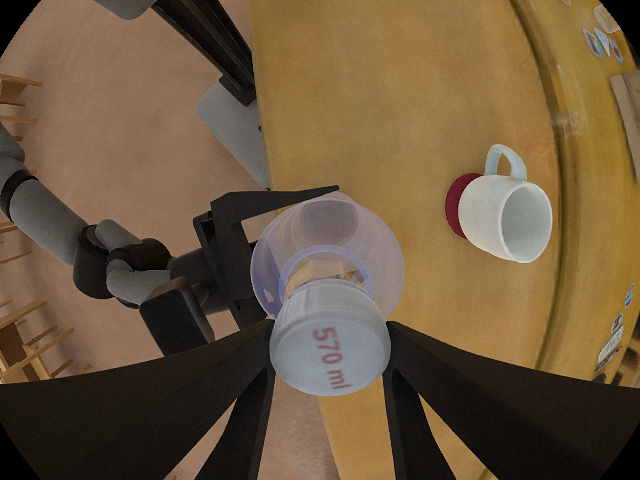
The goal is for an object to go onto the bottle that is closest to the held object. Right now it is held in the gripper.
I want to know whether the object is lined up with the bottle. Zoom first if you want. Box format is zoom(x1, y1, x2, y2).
zoom(240, 230, 400, 390)
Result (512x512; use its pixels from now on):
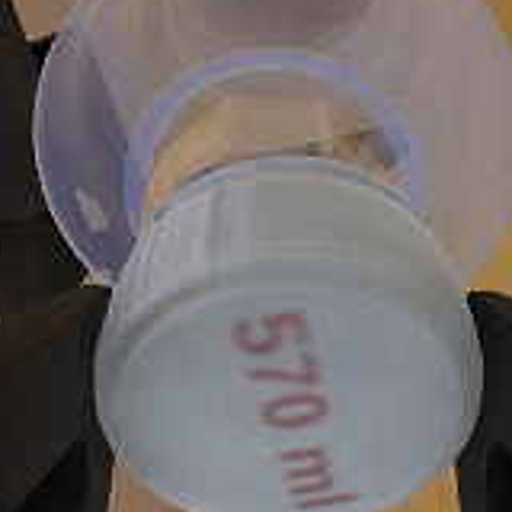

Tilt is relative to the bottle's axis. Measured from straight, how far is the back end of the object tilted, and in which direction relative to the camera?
5°, away from the camera

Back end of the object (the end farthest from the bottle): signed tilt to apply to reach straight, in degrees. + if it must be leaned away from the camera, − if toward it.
-5°

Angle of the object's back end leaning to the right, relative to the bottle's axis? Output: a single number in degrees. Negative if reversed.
+1

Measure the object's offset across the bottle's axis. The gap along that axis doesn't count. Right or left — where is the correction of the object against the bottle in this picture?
Left

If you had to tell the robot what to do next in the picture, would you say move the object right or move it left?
I'd say move it left.

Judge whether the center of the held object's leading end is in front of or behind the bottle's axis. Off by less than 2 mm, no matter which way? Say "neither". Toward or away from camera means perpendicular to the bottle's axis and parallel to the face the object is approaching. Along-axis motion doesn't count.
behind

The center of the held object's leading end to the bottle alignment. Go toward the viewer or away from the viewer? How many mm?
toward, 2.8 mm
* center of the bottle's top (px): (267, 261)
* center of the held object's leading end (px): (287, 294)
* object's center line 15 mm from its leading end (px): (288, 394)
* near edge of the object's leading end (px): (294, 152)
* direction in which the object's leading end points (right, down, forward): [0.02, -0.29, 0.96]
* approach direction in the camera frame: [0.04, -0.20, 0.98]
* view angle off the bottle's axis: 28°
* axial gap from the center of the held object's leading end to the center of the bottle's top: 1.9 mm
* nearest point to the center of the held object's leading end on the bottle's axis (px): (267, 270)
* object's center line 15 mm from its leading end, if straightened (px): (285, 382)
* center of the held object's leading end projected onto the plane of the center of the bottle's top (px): (287, 285)
